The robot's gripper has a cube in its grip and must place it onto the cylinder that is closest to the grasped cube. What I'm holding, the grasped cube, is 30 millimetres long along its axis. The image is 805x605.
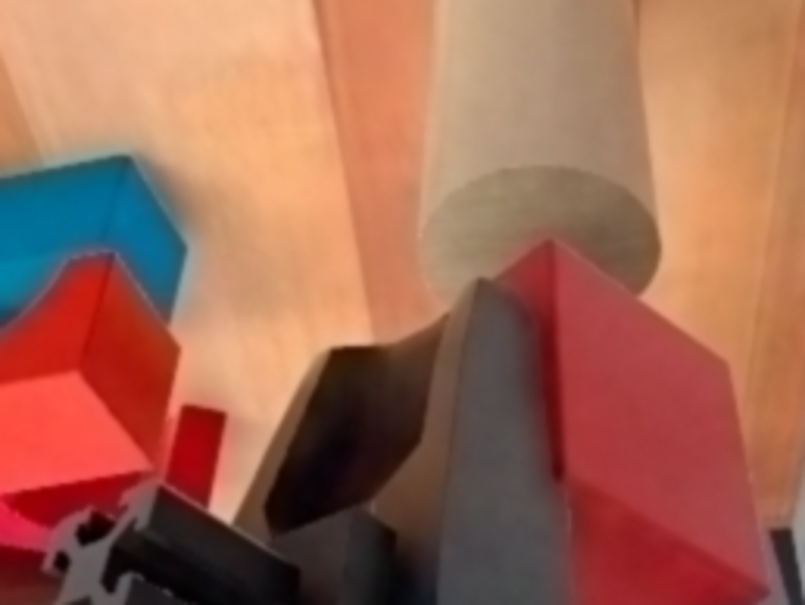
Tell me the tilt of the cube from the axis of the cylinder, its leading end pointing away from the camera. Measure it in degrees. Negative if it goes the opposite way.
2.0

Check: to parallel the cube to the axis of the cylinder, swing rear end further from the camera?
Yes

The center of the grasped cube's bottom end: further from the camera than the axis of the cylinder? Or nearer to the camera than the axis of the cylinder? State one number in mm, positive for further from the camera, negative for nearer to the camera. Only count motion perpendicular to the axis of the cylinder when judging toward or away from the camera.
3

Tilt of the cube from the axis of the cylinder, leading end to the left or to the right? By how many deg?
Left, 0.9°

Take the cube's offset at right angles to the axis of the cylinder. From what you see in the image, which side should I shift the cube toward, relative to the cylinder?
The left

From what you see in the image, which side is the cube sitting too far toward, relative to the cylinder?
The right

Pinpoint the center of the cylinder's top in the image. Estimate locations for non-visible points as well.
(539, 255)

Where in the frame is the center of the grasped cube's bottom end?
(548, 365)

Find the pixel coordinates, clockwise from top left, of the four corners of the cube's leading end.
(364, 371), (550, 231), (731, 359), (546, 476)

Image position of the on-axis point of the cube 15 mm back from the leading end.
(553, 474)

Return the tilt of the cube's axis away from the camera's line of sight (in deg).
49.0°

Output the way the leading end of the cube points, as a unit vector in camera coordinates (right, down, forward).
[-0.04, -0.67, 0.74]

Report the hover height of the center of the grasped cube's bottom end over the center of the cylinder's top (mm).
14 mm

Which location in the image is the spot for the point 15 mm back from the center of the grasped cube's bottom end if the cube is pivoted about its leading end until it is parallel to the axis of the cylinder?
(551, 477)

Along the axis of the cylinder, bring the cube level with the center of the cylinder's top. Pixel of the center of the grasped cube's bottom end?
(545, 275)
